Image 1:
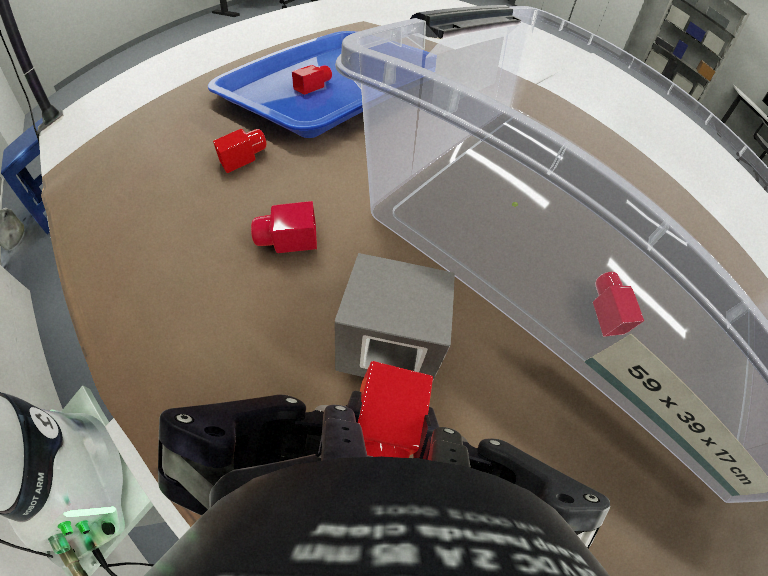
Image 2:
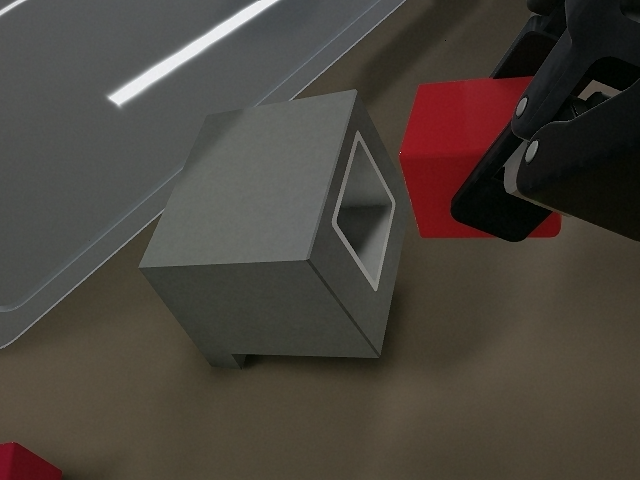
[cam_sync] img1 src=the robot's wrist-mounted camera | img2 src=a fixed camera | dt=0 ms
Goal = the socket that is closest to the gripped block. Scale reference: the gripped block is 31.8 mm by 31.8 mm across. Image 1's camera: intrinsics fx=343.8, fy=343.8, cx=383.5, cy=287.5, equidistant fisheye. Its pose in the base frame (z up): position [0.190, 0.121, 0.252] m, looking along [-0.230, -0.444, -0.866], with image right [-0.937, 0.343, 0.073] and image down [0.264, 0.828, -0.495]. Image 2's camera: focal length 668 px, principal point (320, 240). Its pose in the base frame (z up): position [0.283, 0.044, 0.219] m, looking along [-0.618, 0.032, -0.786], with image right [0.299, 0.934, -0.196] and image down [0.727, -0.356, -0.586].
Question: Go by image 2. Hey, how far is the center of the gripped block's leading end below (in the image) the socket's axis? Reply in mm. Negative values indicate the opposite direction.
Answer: -14
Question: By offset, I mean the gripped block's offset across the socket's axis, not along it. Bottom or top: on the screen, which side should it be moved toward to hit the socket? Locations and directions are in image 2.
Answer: bottom
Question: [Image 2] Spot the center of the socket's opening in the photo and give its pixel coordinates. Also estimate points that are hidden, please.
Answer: (367, 212)
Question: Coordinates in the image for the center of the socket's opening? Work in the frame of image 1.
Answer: (391, 358)
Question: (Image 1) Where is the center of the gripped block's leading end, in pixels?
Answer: (395, 379)
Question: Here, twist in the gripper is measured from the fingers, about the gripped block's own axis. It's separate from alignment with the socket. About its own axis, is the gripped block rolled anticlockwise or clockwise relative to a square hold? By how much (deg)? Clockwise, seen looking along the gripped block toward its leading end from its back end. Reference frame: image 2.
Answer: 5° clockwise
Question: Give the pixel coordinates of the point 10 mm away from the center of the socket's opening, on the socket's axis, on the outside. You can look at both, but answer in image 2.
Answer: (396, 209)
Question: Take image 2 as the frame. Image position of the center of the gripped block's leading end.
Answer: (419, 161)
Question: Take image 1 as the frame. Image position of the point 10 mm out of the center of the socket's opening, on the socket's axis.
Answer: (388, 373)
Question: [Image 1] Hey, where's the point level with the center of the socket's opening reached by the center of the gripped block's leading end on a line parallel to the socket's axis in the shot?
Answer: (401, 345)
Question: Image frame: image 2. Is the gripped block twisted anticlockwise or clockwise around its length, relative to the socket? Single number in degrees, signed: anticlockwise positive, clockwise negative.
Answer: -7
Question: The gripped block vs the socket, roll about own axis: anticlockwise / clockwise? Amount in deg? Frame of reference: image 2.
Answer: 7° clockwise
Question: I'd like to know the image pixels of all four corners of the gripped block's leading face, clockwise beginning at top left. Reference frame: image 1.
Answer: (371, 359), (433, 375), (415, 395), (361, 382)
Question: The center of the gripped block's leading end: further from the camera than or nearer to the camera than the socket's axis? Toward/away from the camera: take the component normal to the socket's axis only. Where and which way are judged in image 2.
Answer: Nearer
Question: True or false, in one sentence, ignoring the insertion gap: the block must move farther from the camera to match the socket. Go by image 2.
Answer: True, it must move farther from the camera.
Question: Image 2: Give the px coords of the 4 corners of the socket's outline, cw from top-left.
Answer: (358, 138), (392, 203), (375, 283), (335, 222)
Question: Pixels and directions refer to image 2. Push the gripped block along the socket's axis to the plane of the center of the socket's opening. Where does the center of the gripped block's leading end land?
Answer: (350, 169)
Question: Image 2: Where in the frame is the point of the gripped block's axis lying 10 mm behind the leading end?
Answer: (454, 159)
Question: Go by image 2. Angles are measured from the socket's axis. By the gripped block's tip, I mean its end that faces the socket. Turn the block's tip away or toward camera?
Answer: away
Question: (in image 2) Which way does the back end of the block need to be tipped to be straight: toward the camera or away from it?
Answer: The back end needs to be tipped toward the camera.
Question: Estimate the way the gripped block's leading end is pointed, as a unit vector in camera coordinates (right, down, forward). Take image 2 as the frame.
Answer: [-0.92, 0.00, 0.39]
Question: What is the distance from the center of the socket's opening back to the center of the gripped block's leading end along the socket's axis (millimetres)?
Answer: 22
